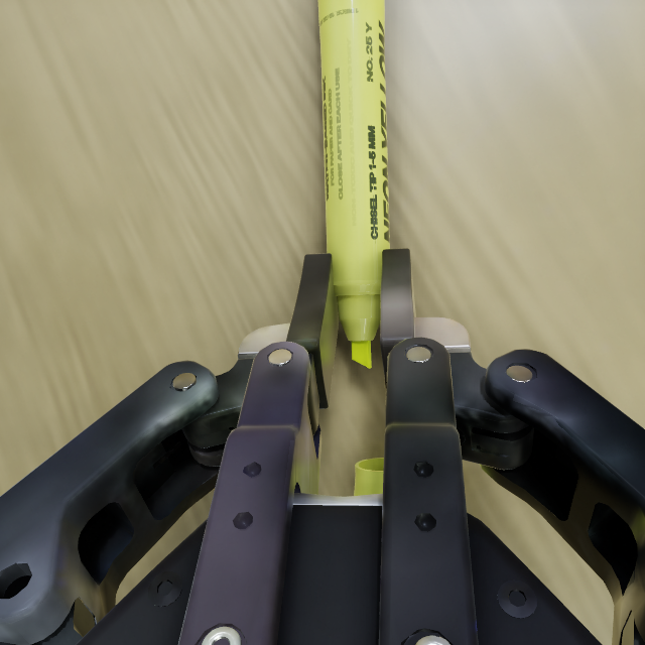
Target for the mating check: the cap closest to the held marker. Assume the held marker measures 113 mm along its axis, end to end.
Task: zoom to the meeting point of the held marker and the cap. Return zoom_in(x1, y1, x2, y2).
zoom_in(200, 190, 490, 480)
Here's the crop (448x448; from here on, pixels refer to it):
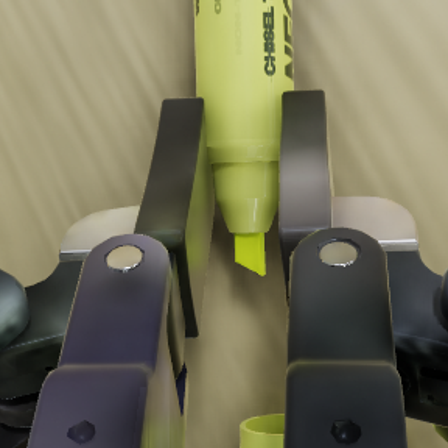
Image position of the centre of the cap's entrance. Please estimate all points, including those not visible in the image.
[281, 424]
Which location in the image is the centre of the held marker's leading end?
[255, 275]
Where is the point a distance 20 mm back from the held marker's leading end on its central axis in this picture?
[252, 160]
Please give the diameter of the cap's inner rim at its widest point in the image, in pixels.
74
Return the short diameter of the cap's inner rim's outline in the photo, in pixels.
19
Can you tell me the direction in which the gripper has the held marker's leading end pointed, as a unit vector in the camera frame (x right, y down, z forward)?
[0.03, 1.00, 0.02]
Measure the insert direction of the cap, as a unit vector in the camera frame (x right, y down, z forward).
[0.05, 1.00, 0.01]
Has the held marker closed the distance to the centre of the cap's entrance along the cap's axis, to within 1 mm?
no
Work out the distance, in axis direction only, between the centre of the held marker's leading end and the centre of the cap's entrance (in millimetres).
26.7
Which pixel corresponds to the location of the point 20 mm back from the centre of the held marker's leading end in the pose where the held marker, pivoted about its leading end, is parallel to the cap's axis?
[250, 160]
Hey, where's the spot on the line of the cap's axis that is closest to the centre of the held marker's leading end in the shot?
[274, 273]
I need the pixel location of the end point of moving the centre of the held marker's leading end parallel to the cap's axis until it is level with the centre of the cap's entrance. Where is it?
[263, 428]
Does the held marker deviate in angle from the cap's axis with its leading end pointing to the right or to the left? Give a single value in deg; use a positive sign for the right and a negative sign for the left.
-1
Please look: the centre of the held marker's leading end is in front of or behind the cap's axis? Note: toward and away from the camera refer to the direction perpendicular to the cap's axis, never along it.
in front
